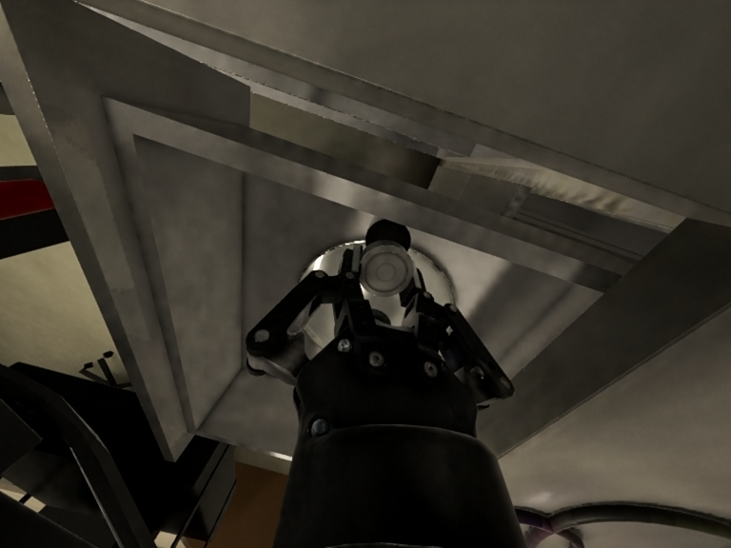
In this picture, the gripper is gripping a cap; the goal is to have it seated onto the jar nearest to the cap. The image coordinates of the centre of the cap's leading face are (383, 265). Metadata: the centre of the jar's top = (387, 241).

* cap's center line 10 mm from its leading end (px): (385, 271)
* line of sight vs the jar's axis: 20 deg
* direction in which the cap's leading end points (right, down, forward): [-0.06, -0.43, 0.90]
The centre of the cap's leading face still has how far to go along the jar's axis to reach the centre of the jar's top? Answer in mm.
Can't tell exactly at this size: probably 24 to 44 mm. A closer look would help.
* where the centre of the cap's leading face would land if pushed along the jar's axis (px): (384, 249)
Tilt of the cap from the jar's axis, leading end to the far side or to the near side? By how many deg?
far side, 4 deg
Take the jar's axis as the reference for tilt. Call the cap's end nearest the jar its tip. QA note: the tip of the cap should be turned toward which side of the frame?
Right
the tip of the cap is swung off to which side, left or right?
left
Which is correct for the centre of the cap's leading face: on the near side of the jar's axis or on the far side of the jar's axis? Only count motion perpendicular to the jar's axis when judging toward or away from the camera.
far side
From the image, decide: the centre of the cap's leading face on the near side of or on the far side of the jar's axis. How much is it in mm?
far side, 8 mm
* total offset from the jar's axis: 8 mm
